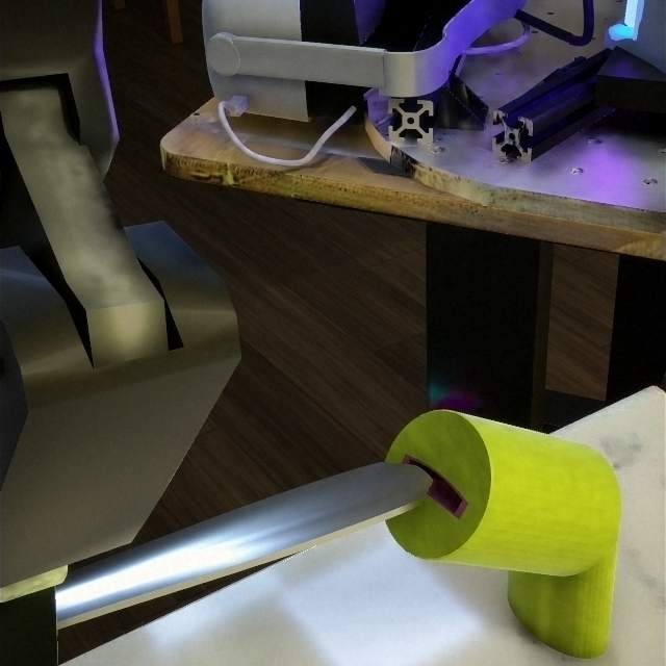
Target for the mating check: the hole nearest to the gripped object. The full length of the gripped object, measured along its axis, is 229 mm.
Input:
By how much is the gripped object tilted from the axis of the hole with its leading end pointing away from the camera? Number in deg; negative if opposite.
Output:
-9.1

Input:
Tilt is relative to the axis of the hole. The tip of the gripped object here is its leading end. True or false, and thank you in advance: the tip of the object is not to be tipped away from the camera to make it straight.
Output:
False

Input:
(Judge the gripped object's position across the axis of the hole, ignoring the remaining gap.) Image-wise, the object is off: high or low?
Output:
High

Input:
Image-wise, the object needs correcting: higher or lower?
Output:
Lower

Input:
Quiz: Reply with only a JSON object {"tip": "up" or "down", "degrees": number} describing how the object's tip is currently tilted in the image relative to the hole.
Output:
{"tip": "up", "degrees": 24.3}

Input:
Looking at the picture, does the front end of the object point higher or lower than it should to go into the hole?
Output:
higher

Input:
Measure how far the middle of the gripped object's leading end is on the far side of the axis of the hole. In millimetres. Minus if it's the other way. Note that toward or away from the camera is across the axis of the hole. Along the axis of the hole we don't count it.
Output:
0
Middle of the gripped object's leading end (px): (423, 474)
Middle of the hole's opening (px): (433, 483)
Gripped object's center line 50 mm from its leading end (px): (230, 542)
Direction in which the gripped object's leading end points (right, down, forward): [0.82, -0.21, 0.53]
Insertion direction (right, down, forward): [0.72, 0.20, 0.66]
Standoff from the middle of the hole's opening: 4 mm
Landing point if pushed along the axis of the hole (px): (436, 476)
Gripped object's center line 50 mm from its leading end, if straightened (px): (252, 441)
